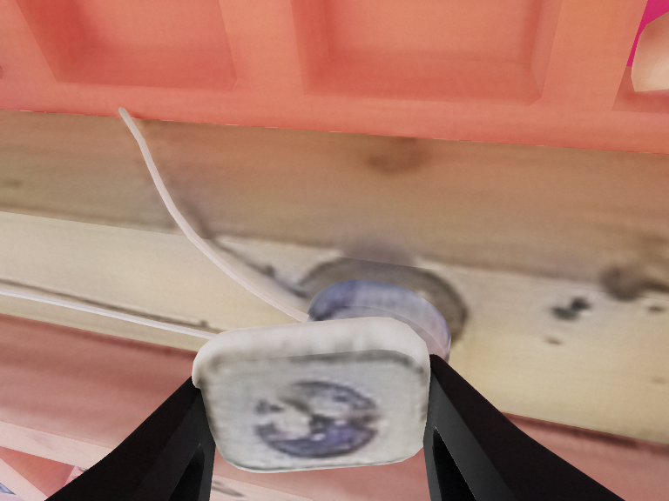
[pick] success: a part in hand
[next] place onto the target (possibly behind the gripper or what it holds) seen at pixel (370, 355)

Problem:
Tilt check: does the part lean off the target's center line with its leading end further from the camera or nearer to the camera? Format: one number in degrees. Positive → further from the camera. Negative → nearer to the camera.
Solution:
12.1
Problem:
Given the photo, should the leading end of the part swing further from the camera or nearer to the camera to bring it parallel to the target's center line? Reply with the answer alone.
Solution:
nearer
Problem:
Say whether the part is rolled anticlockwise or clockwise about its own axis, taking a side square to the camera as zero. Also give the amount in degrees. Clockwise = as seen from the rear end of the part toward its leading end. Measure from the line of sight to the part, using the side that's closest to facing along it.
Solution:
7.5 degrees anticlockwise
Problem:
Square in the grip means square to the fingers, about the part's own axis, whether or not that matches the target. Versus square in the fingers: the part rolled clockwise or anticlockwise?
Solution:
anticlockwise
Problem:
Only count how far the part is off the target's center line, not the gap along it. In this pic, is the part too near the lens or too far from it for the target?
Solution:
Too near
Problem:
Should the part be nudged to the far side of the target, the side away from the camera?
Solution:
Yes
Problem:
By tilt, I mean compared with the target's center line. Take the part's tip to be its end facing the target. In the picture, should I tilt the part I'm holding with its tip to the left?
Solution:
No
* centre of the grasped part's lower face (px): [316, 378]
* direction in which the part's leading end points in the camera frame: [-0.02, -0.60, 0.80]
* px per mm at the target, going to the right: 4.3
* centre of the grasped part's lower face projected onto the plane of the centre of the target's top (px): [331, 329]
